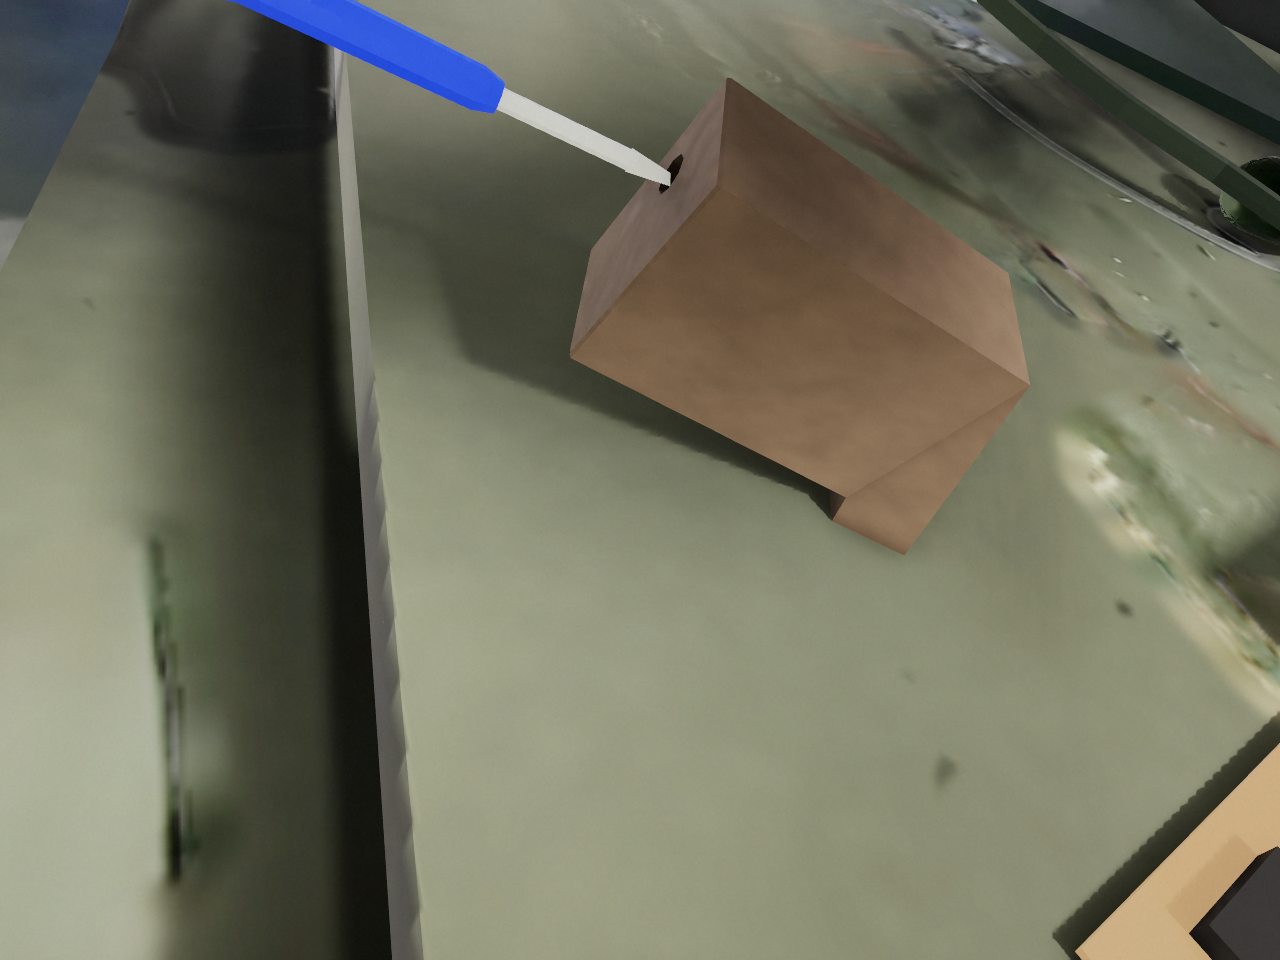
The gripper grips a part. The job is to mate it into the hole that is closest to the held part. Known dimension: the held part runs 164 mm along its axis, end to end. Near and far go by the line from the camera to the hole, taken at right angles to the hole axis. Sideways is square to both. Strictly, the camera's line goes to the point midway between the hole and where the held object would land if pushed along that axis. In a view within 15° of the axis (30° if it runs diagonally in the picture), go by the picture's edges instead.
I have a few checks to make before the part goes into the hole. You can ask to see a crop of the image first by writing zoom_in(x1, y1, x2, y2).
zoom_in(470, 10, 720, 260)
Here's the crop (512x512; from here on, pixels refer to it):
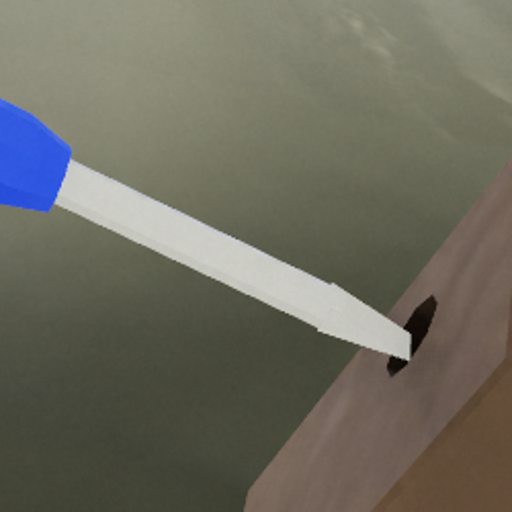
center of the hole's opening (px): [411, 336]
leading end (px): [410, 347]
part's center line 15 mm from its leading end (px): [222, 257]
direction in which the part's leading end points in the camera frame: [0.88, 0.28, 0.40]
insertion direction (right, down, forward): [0.84, 0.39, 0.39]
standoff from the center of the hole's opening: 1 mm
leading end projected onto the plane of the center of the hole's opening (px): [427, 357]
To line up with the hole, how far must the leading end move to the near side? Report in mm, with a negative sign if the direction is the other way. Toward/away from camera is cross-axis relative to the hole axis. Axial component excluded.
-7
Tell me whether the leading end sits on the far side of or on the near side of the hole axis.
near side
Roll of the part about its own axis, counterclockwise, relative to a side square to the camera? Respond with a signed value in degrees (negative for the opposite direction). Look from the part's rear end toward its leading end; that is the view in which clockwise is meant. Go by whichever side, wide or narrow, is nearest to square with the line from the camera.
-35
